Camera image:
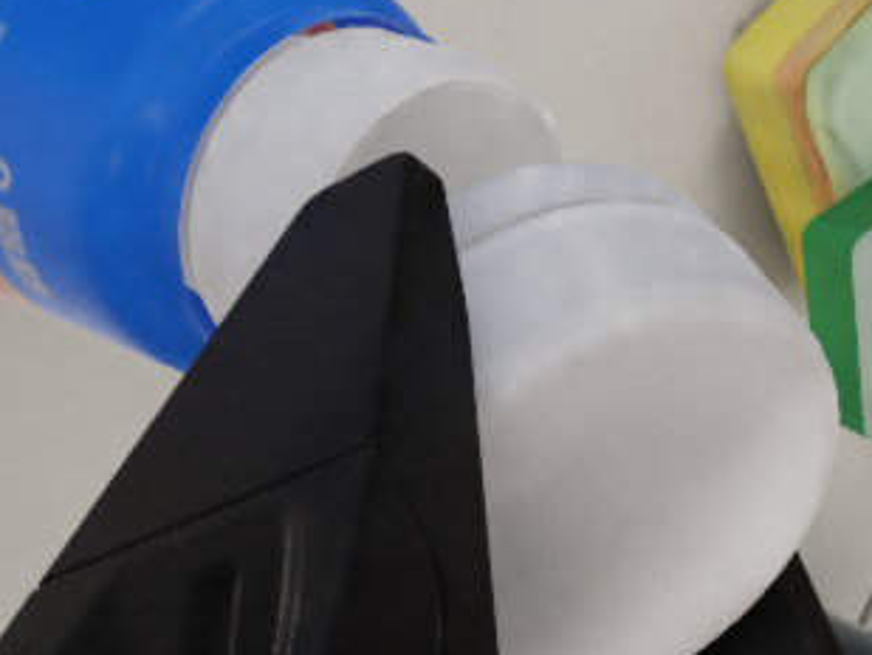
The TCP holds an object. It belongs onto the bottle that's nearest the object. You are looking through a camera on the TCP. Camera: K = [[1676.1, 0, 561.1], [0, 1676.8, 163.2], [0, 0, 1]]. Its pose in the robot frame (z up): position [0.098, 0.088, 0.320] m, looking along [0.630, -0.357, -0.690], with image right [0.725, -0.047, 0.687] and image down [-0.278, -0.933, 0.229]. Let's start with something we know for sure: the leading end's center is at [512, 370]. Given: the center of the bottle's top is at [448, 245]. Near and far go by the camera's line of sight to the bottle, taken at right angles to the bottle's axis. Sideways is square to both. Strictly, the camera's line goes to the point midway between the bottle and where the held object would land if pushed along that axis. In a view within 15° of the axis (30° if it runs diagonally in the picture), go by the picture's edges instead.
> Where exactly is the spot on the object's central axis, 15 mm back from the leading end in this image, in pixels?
[594, 480]
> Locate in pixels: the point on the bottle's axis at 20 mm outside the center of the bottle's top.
[602, 308]
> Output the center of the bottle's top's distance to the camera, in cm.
15.4 cm
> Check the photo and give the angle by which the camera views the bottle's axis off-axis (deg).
44
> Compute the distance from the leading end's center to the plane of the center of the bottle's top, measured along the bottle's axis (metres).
0.0159
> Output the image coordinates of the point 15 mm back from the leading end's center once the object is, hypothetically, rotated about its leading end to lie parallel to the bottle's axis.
[641, 431]
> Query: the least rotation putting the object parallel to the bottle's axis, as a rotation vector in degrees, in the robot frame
[-11, 17, 0]
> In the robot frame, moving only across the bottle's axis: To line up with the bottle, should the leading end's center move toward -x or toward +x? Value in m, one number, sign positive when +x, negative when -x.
0.0068
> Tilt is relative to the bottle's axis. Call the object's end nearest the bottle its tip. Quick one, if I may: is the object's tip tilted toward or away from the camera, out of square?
Away
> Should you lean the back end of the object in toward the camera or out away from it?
away
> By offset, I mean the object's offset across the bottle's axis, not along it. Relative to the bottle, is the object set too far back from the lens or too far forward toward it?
Too far forward toward the lens, 2.6 mm.
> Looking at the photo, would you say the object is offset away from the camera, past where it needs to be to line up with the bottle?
No
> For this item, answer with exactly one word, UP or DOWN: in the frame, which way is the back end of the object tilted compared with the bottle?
DOWN
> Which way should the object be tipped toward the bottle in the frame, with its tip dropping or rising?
dropping
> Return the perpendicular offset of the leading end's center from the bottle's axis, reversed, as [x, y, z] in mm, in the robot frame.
[6.8, 4.6, 0.0]
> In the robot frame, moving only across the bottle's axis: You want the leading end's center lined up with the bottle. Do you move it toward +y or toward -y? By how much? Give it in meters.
0.0046 m +y
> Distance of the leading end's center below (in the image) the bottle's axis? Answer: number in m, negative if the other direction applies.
0.0078
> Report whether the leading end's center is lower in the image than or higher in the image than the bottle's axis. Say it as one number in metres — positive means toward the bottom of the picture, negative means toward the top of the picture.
0.0078
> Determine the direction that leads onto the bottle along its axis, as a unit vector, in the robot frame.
[0.00, 0.00, -1.00]
